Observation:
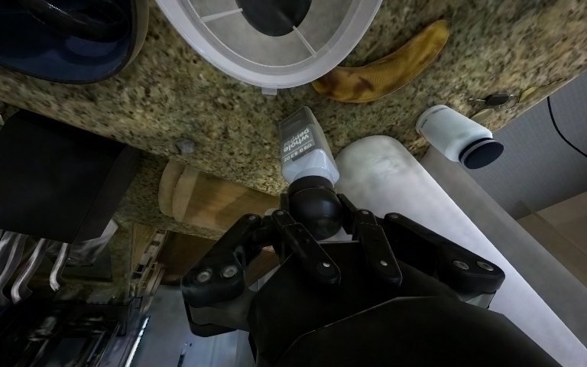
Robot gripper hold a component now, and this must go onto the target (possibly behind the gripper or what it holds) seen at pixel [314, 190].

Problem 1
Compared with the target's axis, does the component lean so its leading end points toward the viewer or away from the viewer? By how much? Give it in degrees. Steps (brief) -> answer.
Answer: If it were straight, the component would be seen about 48° from end-on
It's seen about 51° from end-on
Its rear end leans 51 - 48 = 3° away from the viewer, so its leading end points toward the viewer
Answer: Toward, 3°

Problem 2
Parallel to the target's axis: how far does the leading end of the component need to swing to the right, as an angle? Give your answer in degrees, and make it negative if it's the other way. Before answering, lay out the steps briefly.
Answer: Leading end at [310, 191]
30 mm back along its center line: [314, 217]
If it were straight, that would be at [315, 216]
The difference has a component of 0.9 px to the left
At about 1.13 px/mm, that's 0.9 / 1.13 = 0.8 mm
Its rear end leans asin(0.8 / 30) = 2° that way, so its leading end points to the right
Answer: -2

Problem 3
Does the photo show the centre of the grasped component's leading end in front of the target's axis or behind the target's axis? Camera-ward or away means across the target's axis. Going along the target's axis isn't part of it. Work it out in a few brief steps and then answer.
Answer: Leading end at [310, 191], target at [314, 190]
Gap along the axis ≈ 3.6 mm
Pushed straight on, it lands at [309, 189]
Its miss has a component of 2.3 px toward the viewer
Scale that way ≈ 0.66 px/mm
Offset = 2.3 / 0.66 = 3.5 mm
Answer: In front

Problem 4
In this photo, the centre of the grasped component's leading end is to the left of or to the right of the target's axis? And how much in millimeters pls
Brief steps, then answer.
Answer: Leading end at [310, 191], target at [314, 190]
Gap along the axis ≈ 3.6 mm
Pushed straight on, it lands at [309, 189]
Its miss has a component of 4.4 px to the left
Scale that way ≈ 0.98 px/mm
Offset = 4.4 / 0.98 = 4.5 mm
Answer: Left, 4.5 mm
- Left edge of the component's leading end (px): [287, 196]
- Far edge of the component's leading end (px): [313, 205]
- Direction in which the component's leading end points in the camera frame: [-0.06, -0.73, 0.68]
